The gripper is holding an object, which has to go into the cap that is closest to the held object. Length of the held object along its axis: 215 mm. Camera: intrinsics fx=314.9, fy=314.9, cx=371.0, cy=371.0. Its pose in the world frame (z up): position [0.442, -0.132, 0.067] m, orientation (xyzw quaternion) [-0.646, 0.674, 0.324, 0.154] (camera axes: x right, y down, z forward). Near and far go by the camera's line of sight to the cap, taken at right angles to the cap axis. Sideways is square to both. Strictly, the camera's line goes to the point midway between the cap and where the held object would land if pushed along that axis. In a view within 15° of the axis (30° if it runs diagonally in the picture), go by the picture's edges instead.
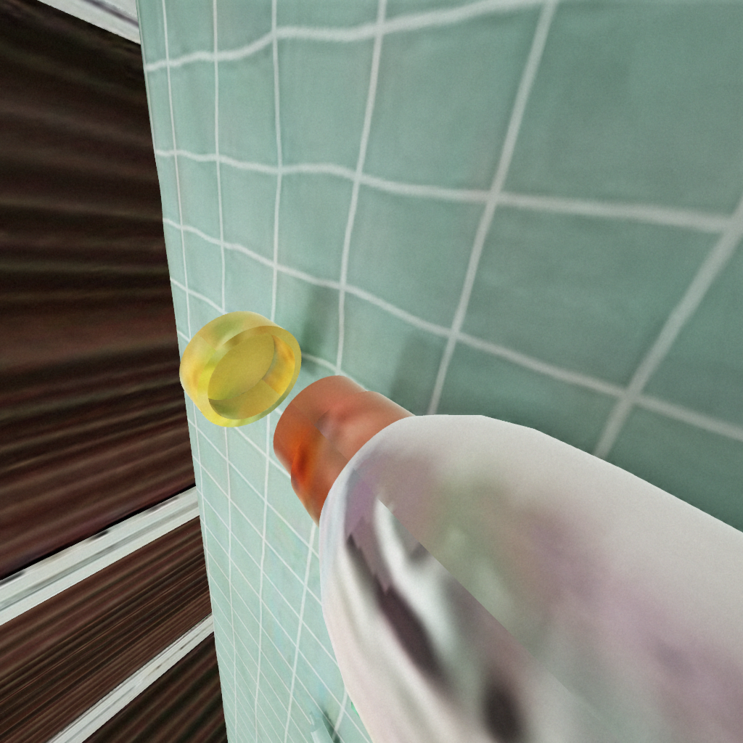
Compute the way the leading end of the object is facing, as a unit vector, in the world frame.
[0.35, 0.92, -0.14]
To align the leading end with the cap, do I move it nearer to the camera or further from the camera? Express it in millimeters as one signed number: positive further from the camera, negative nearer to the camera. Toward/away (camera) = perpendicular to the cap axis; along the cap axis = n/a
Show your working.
Leading end at (321, 422), cap at (255, 378)
Gap along the axis ≈ 33.1 mm
Pushed straight in, it lands at (263, 375)
Its miss has a component of 3.4 px further from the camera
Scale that way ≈ 1.91 px/mm
Offset = 3.4 / 1.91 = 1.8 mm
Answer: -1.8
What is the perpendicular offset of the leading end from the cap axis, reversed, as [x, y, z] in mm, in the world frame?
[-0.4, 0.2, 3.0]
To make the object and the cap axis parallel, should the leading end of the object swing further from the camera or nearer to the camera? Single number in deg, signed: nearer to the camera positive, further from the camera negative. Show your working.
If it were straight, the object would be seen about 59° from end-on
It's seen about 50° from end-on
Its tail end leans 59 - 50 = 9° nearer to the camera, so its leading end points further from the camera
Answer: 9
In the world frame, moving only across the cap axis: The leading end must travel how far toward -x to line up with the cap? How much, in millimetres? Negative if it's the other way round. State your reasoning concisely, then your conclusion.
Move toward the bottom of the picture ≈ 2.5 mm, along [-0.61, 0.30, 0.74]
Move further from the camera ≈ -1.8 mm, along [-0.67, 0.32, -0.67]
x: 2.5 × -0.61 + -1.8 × -0.67 = -0.3 mm
Answer: 0.3
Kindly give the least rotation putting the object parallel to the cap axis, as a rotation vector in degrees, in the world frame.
[7, -3, -5]
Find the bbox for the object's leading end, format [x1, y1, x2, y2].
[271, 374, 361, 467]
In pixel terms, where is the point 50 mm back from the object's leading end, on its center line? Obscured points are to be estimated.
(444, 534)
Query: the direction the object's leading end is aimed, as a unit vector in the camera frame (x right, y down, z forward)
[-0.67, -0.42, 0.62]
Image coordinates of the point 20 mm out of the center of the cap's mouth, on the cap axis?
(288, 405)
